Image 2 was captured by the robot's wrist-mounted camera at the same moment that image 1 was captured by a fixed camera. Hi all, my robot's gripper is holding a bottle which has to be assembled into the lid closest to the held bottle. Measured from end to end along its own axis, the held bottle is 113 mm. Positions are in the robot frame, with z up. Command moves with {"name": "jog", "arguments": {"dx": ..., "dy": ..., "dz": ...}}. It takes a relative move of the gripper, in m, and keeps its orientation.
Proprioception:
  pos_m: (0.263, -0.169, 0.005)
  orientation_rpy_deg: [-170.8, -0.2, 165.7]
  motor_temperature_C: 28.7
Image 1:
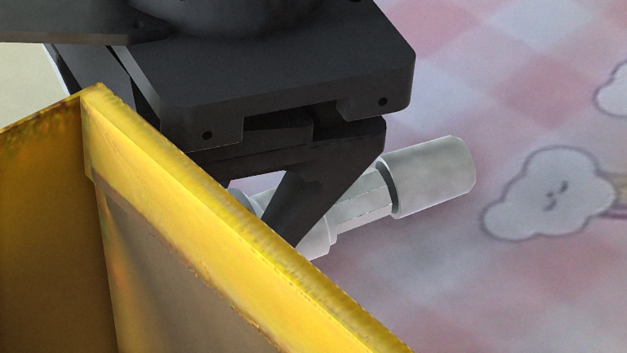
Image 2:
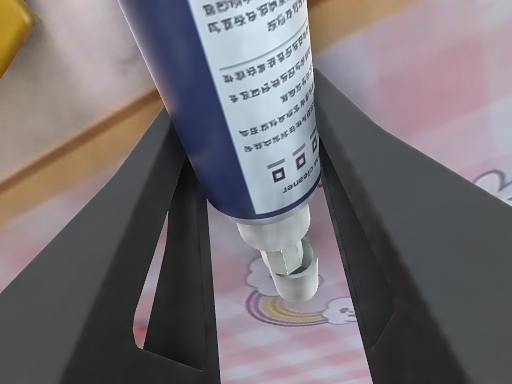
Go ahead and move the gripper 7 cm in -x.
{"name": "jog", "arguments": {"dx": -0.070, "dy": 0.000, "dz": 0.000}}
